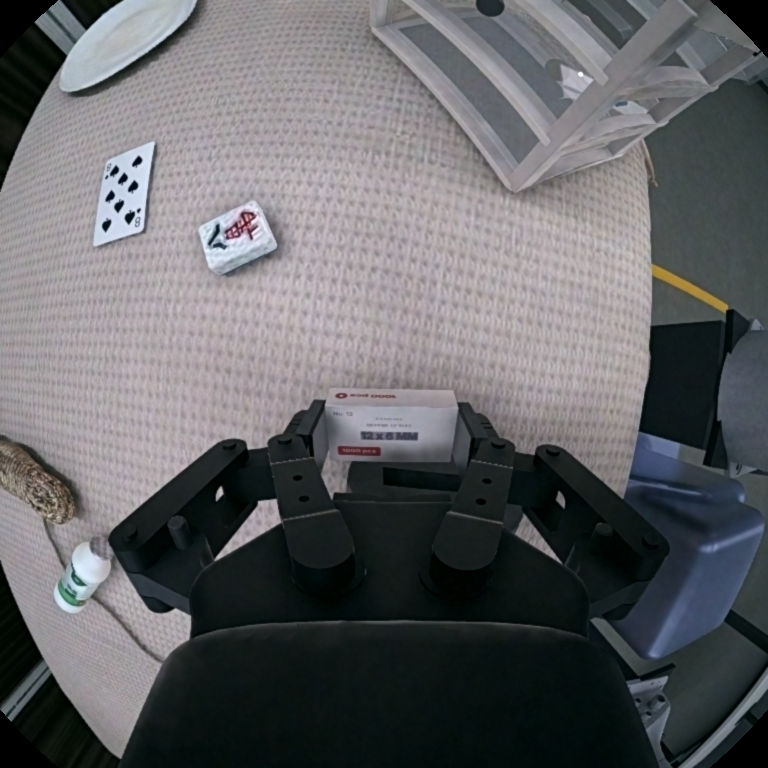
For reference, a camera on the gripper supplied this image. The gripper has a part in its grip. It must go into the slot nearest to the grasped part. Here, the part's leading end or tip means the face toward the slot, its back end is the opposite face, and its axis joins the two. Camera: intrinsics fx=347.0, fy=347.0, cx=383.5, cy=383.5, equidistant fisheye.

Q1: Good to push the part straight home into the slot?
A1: No. Swing the part's back end 6° right and 12° away from the camera, pivoting on its leading end. Move the part 26.3 mm right and 5.5 mm away from the camera. Then push it straight in.
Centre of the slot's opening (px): (439, 481)
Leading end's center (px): (390, 452)
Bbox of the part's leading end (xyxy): [329, 440, 450, 462]
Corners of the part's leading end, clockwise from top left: (334, 440), (446, 442), (450, 462), (329, 460)
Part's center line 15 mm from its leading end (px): (391, 426)
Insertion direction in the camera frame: [-0.15, 0.94, 0.31]
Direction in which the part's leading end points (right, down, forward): [-0.01, 0.88, 0.47]
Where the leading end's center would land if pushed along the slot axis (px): (385, 475)
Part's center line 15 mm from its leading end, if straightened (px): (395, 423)
